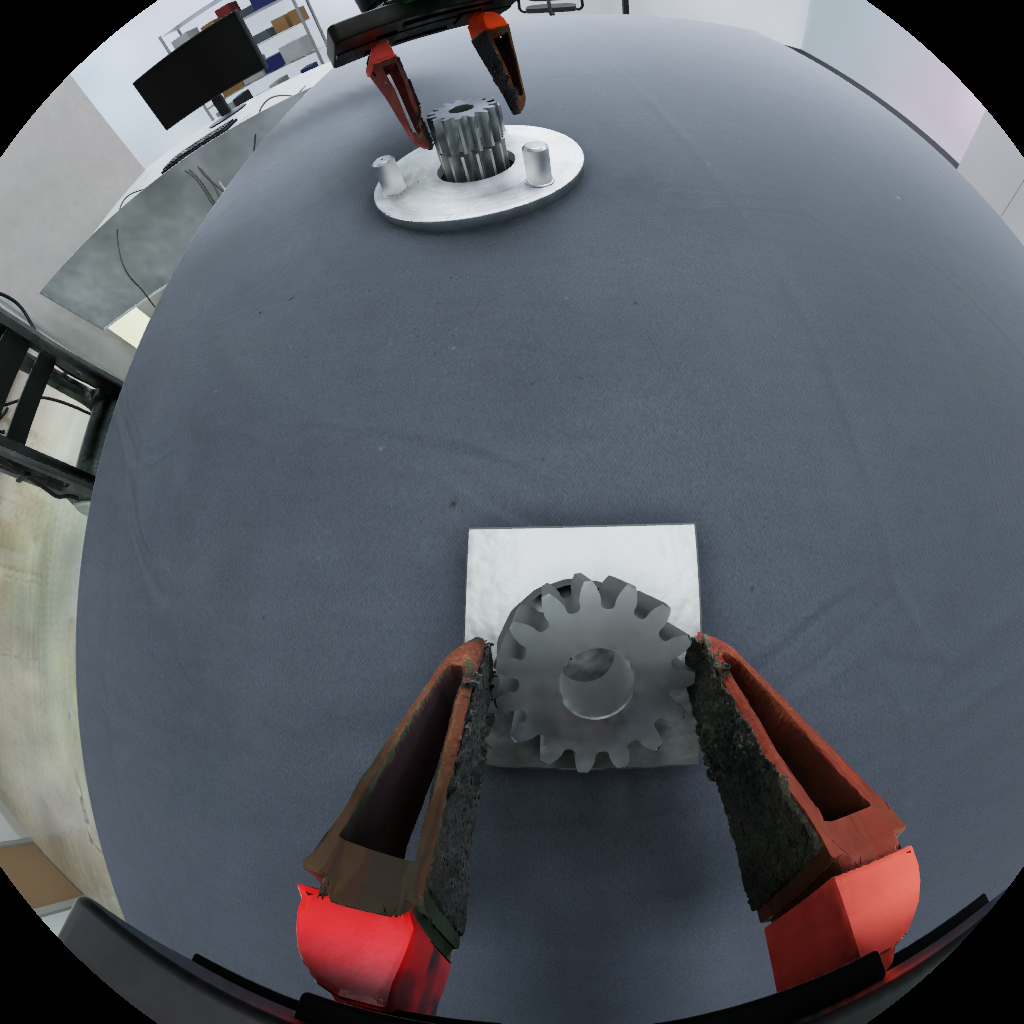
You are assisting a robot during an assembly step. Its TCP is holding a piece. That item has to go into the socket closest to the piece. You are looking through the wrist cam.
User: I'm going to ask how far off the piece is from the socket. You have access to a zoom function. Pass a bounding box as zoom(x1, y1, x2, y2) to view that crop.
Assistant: zoom(470, 550, 760, 840)
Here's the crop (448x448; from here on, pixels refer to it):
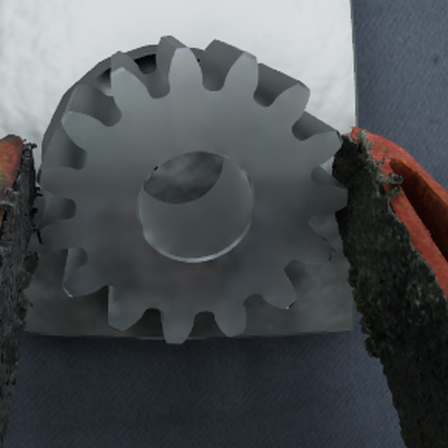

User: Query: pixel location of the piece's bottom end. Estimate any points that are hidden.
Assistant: [178, 160]

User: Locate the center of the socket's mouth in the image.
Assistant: [162, 165]

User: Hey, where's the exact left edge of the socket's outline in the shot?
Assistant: [39, 166]

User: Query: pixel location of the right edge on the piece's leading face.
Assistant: [301, 151]

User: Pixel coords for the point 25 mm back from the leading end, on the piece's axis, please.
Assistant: [196, 207]

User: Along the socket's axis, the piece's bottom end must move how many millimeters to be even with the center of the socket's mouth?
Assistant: Unclear from nearly end-on: about 0 to 13 mm. A side view would settle it.

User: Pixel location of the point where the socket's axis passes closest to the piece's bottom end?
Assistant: [162, 167]

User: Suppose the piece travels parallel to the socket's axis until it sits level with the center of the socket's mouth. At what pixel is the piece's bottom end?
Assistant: [177, 159]

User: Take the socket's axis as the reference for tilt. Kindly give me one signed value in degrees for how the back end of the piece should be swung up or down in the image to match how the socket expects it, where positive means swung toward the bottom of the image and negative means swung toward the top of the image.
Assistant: -12°

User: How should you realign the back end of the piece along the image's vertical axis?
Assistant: Tilt it up

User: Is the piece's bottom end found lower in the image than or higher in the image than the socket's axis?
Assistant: Higher

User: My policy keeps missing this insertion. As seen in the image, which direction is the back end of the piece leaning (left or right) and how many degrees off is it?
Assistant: Right, 4 degrees
